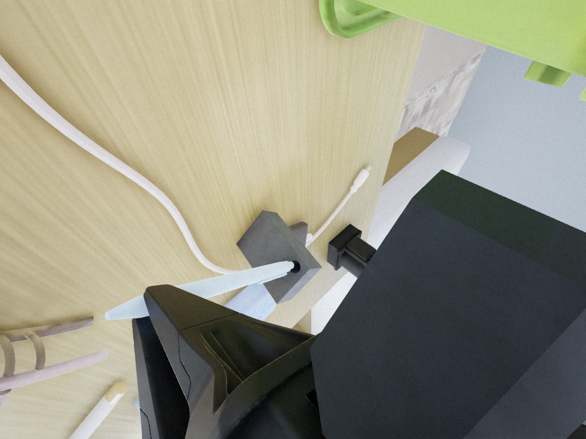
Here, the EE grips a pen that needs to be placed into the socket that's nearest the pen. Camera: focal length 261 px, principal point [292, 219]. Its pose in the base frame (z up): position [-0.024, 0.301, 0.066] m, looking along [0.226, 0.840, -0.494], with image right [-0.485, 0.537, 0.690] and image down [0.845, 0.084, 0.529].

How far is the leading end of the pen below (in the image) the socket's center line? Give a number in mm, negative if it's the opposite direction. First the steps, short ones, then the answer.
Leading end at [290, 265], socket at [294, 266]
Gap along the axis ≈ 1.5 mm
Pushed straight in, it lands at [291, 265]
Its miss has a component of 2.1 px toward the top of the picture
Scale that way ≈ 1.16 px/mm
Offset = 2.1 / 1.16 = 1.8 mm
=> -1.8
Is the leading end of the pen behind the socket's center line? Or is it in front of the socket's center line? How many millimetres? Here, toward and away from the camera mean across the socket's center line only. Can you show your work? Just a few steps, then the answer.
Leading end at [290, 265], socket at [294, 266]
Gap along the axis ≈ 1.5 mm
Pushed straight in, it lands at [291, 265]
Its miss has a component of 2.6 px away from the viewer
Scale that way ≈ 0.96 px/mm
Offset = 2.6 / 0.96 = 2.7 mm
=> 2.7 mm behind
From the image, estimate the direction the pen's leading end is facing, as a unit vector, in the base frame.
[0.01, 0.99, -0.12]
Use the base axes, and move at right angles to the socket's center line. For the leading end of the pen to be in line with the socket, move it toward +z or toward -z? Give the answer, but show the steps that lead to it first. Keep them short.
Move toward the bottom of the picture ≈ 1.8 mm, along [0.73, 0.00, 0.69]
Move away from the viewer ≈ -2.7 mm, along [0.69, 0.00, -0.73]
z: 1.8 × 0.69 + -2.7 × -0.73 = 3.2 mm
=> +z
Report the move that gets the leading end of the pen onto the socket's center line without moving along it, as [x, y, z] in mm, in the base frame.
[-0.5, 0.0, 3.2]
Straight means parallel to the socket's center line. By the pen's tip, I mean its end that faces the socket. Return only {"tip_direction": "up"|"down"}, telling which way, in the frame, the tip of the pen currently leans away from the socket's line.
{"tip_direction": "up"}
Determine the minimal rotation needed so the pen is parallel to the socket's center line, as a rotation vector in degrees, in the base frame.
[7, 0, 1]
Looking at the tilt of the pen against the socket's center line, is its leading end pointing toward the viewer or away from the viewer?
away
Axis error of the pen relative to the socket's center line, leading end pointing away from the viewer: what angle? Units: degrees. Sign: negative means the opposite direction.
5
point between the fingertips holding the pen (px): [151, 301]
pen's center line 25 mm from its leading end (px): [276, 269]
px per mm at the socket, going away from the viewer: 1.0
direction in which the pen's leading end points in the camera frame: [0.45, 0.03, 0.89]
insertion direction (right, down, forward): [0.54, 0.08, 0.84]
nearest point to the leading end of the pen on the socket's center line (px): [293, 267]
